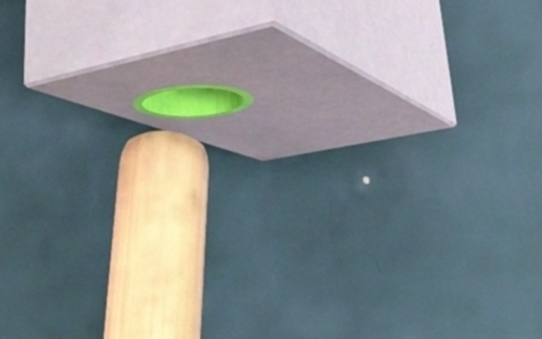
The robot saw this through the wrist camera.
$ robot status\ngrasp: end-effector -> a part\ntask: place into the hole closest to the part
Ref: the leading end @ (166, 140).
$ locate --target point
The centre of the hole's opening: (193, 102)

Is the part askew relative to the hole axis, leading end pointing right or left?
Right
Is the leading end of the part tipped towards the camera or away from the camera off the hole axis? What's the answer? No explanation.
Away
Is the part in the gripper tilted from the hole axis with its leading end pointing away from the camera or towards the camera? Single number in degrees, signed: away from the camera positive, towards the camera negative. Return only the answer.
9
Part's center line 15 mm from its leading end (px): (159, 223)
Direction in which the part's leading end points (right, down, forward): [0.03, -0.86, 0.50]
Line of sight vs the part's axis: 68 degrees
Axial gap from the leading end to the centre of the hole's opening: 7 mm
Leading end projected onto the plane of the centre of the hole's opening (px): (165, 103)
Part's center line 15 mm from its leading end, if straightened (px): (168, 226)
